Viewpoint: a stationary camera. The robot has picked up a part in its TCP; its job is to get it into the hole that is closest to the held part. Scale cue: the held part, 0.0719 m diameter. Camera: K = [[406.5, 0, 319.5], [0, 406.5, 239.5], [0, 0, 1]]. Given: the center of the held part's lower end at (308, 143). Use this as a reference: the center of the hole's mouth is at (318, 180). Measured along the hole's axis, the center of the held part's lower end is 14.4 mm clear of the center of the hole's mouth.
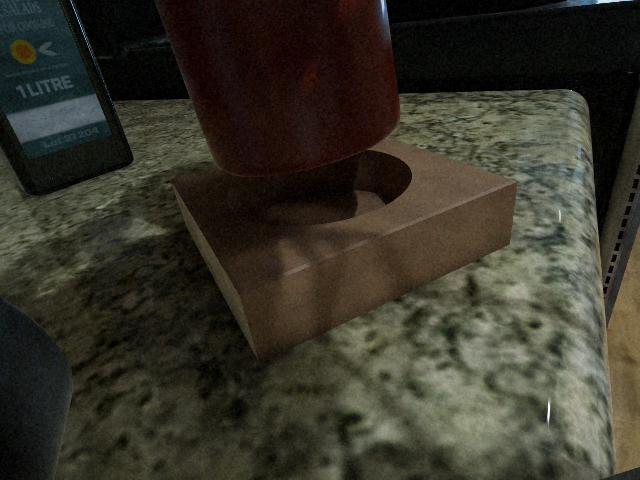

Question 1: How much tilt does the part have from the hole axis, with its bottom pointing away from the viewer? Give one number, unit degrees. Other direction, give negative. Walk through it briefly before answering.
If it were straight, the part would be seen about 73° from end-on
It's seen about 76° from end-on
Its tail end leans 76 - 73 = 3° away from the viewer, so its bottom points toward the viewer
Answer: -3
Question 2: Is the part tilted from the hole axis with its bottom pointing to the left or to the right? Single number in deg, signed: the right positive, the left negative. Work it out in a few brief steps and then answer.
Bottom at (308, 143)
30 mm back along its center line: (287, 61)
If it were straight, that would be at (295, 60)
The difference has a component of 8.1 px to the left
At about 2.86 px/mm, that's 8.1 / 2.86 = 2.8 mm
Its tail end leans asin(2.8 / 30) = 5° that way, so its bottom points to the right
Answer: 5
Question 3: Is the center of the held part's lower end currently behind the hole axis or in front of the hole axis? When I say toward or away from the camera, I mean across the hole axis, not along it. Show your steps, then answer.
Bottom at (308, 143), hole at (318, 180)
Gap along the axis ≈ 14.4 mm
Pushed straight in, it lands at (313, 178)
Its miss has a component of 2.7 px away from the viewer
Scale that way ≈ 0.96 px/mm
Offset = 2.7 / 0.96 = 2.8 mm
Answer: Behind
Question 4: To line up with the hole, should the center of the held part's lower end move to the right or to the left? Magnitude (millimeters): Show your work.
Bottom at (308, 143), hole at (318, 180)
Gap along the axis ≈ 14.4 mm
Pushed straight in, it lands at (313, 178)
Its miss has a component of 4.5 px to the left
Scale that way ≈ 2.5 px/mm
Offset = 4.5 / 2.5 = 1.8 mm
Answer: Right, 1.8 mm
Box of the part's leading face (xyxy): [222, 116, 397, 179]
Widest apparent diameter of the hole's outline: 186 px
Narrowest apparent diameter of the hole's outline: 73 px
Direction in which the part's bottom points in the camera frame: [0.23, 0.86, 0.46]
